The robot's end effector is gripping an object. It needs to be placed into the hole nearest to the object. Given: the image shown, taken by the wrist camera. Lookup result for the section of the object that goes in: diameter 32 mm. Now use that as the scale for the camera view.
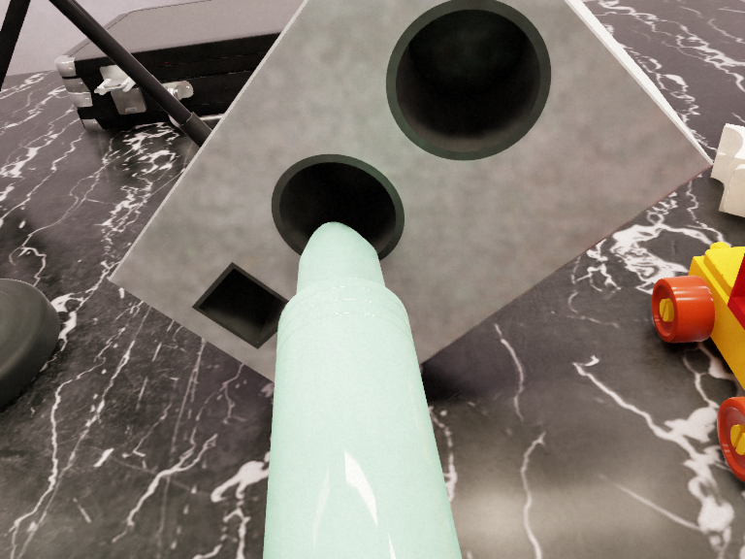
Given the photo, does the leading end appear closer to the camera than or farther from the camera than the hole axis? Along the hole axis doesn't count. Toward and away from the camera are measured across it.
farther

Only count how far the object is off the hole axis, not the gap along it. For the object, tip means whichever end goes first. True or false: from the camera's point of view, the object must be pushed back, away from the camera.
False
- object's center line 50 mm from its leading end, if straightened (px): (298, 368)
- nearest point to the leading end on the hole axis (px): (335, 220)
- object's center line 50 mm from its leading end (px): (347, 369)
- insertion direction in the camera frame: [0.13, -0.62, 0.78]

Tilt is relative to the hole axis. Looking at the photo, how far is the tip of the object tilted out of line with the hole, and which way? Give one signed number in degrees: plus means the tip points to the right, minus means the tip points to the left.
-12°

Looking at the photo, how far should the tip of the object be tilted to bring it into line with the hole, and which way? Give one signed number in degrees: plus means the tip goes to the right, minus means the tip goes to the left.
12°
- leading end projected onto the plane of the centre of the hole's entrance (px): (338, 238)
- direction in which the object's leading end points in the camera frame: [-0.09, -0.63, 0.77]
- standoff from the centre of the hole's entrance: 2.5 mm
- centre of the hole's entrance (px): (337, 216)
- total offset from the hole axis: 7.9 mm
